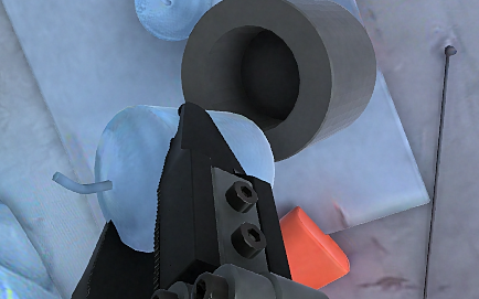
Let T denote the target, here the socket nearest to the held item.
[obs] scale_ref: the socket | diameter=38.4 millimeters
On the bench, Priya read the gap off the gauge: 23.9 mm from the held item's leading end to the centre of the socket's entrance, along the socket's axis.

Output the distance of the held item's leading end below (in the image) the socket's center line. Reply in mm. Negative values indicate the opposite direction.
25.7
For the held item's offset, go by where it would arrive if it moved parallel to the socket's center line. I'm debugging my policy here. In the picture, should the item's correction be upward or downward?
Upward
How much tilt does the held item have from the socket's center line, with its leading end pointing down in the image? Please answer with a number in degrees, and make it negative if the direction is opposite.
10
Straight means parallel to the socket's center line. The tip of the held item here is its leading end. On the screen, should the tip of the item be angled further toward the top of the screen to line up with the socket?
Yes
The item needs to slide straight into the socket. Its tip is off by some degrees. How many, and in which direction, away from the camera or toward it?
5 degrees, toward the camera.
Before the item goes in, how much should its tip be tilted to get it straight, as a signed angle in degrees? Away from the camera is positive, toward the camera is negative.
+5°
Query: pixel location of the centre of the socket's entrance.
(248, 79)
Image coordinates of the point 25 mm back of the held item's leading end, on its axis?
(177, 172)
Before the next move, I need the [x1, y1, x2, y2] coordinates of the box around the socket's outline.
[203, 25, 300, 132]
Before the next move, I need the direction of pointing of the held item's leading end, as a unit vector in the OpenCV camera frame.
[0.72, 0.02, 0.70]
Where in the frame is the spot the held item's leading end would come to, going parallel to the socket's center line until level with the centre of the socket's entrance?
(267, 149)
